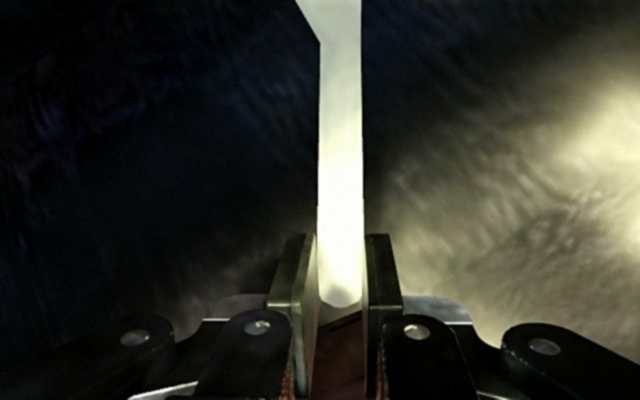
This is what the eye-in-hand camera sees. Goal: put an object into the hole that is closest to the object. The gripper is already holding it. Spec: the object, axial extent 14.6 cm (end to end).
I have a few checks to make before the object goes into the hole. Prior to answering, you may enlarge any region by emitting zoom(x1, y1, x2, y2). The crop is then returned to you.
zoom(150, 120, 420, 390)
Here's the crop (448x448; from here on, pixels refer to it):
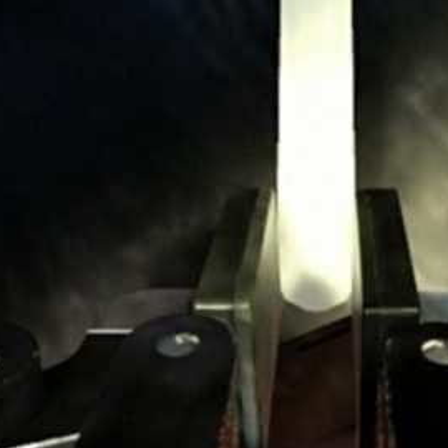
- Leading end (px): (317, 309)
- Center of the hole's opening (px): (329, 337)
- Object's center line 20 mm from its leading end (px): (314, 198)
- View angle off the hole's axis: 60°
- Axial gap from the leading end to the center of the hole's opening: 5.8 mm
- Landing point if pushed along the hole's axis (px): (332, 337)

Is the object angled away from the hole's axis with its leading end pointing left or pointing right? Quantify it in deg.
22° left

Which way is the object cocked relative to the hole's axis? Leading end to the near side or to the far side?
Far side

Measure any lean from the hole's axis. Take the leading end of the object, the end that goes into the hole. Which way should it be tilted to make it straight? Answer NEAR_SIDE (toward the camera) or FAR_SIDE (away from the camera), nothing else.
NEAR_SIDE
